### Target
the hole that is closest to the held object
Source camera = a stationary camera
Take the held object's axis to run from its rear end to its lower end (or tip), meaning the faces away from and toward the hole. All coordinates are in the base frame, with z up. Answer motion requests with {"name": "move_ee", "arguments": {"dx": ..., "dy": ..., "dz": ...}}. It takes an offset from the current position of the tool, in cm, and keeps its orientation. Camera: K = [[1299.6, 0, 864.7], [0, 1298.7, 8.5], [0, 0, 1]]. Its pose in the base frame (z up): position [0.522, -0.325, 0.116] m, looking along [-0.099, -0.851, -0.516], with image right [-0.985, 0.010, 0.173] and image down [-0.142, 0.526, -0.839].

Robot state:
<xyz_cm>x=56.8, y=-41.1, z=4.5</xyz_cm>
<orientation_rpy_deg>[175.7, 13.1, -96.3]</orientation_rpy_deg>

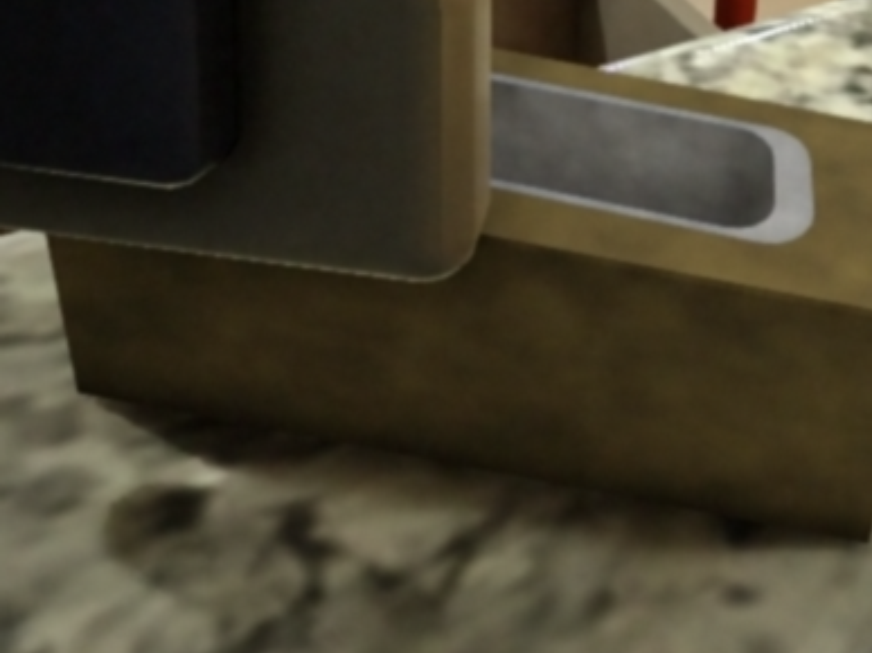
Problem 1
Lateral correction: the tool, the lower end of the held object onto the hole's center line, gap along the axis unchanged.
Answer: {"name": "move_ee", "arguments": {"dx": -2.3, "dy": -2.2, "dz": 0.0}}
